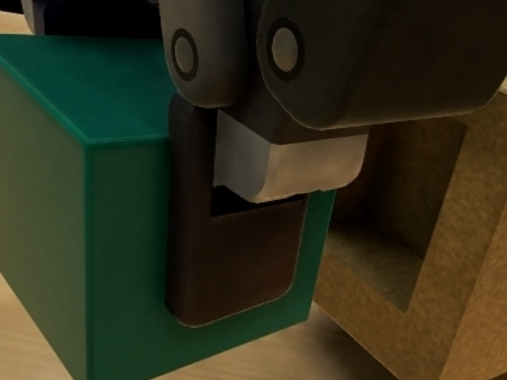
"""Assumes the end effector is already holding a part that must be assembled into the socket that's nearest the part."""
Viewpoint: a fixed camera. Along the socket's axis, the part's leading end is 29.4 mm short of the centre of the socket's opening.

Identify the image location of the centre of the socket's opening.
(368, 184)
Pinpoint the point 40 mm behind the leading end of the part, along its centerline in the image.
(58, 211)
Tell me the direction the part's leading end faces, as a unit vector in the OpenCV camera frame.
[0.68, -0.21, 0.71]
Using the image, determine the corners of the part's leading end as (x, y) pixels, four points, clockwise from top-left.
(216, 39), (353, 121), (309, 322), (198, 221)
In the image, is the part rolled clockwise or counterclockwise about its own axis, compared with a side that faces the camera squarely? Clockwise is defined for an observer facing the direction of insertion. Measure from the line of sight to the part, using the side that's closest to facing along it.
clockwise
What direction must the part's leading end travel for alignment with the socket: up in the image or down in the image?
down
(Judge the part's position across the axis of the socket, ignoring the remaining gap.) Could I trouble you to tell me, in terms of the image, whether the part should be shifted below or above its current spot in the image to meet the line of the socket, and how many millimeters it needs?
Below, 2 mm
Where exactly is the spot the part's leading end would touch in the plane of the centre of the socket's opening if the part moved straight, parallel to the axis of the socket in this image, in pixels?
(365, 176)
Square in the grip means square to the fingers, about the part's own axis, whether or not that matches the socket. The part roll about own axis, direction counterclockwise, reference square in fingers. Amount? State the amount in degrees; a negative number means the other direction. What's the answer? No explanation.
-1
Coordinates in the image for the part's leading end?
(262, 180)
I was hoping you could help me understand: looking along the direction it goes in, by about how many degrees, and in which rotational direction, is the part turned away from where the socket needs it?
3° clockwise
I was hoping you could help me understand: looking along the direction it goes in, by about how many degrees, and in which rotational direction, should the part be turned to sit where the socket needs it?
3° counterclockwise
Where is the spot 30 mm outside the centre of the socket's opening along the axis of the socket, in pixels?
(262, 189)
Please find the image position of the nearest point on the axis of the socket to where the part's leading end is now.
(265, 189)
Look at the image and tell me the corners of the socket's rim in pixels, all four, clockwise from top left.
(332, 60), (468, 126), (405, 315), (295, 227)
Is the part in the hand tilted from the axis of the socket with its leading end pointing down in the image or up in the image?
up
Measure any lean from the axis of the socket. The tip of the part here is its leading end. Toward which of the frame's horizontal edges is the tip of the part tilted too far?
Toward the top edge
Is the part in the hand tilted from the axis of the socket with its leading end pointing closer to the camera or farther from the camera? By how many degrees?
farther, 1°
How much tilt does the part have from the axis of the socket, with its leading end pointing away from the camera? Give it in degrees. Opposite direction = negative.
1
